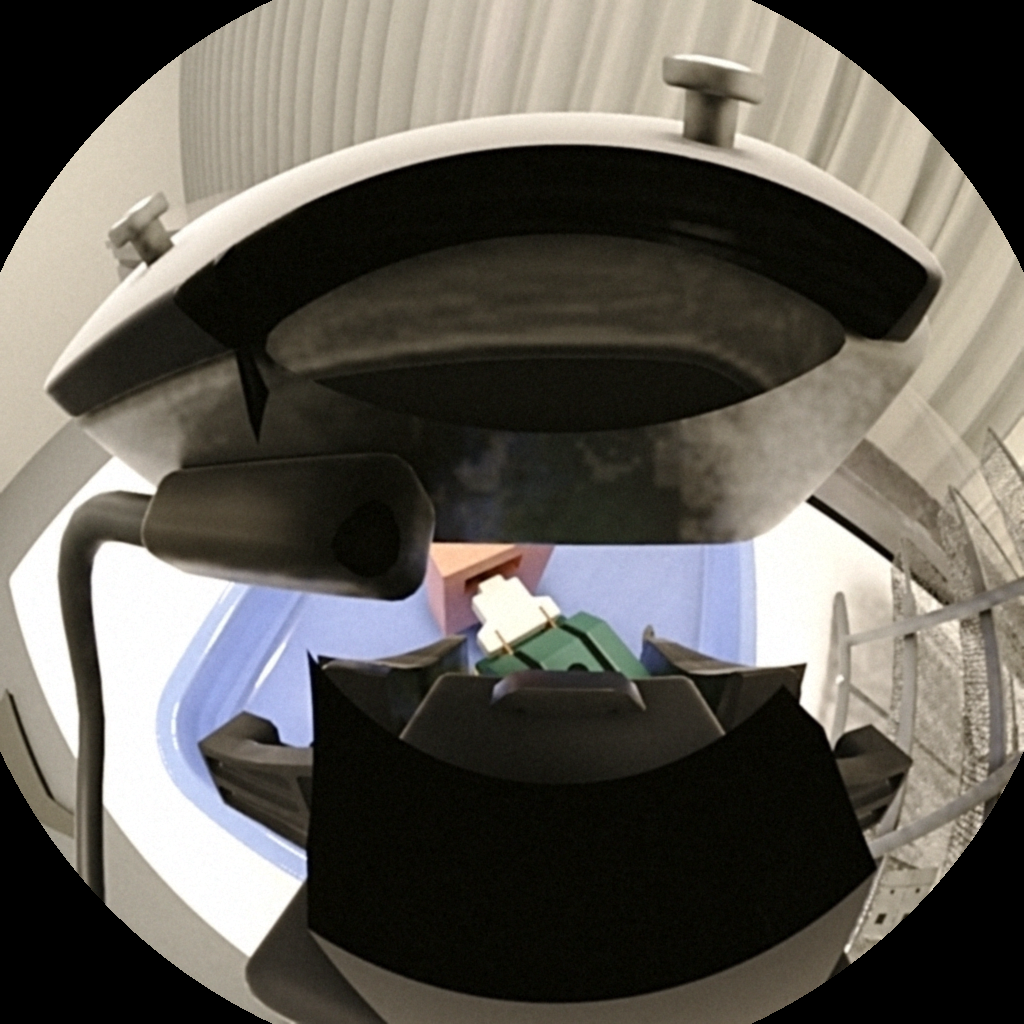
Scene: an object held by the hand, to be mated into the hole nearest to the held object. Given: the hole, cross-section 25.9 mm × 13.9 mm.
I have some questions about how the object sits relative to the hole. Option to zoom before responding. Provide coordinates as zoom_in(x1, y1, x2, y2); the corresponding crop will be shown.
zoom_in(410, 510, 600, 700)
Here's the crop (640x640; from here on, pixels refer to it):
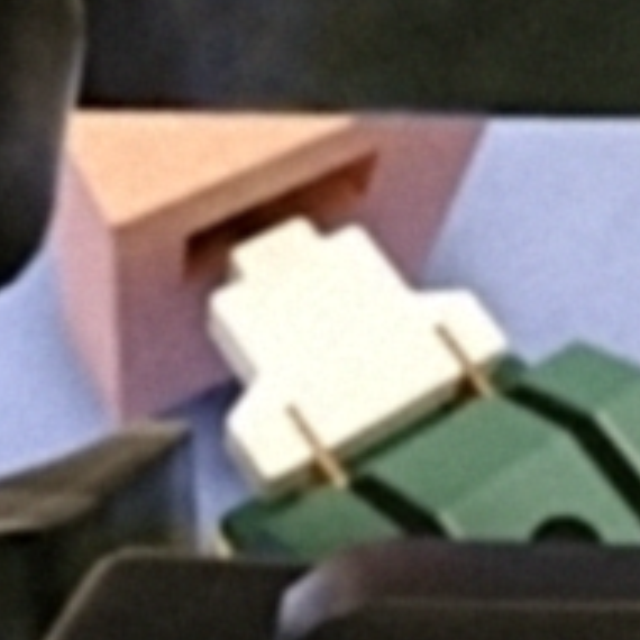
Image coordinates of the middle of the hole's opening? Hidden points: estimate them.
x=280, y=217
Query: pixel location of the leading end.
x=264, y=250
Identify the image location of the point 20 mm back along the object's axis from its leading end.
x=359, y=382
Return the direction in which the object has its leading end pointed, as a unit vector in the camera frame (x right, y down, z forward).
[-0.55, -0.66, 0.51]
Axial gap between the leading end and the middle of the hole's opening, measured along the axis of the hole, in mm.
2.5 mm
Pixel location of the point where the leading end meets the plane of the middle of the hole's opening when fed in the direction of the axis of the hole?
x=253, y=233
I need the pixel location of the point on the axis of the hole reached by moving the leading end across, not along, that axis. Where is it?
x=290, y=234
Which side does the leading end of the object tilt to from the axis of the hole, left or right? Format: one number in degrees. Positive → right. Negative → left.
-3
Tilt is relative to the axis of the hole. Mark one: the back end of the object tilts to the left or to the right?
right
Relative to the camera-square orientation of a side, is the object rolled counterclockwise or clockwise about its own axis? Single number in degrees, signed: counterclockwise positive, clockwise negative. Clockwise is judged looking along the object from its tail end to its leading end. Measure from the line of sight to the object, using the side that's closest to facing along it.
-21
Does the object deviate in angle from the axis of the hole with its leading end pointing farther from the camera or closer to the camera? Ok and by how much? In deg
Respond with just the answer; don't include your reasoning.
4° farther
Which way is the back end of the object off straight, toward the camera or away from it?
Toward the camera, by 4°.
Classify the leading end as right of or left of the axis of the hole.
Left
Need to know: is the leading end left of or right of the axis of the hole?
Left
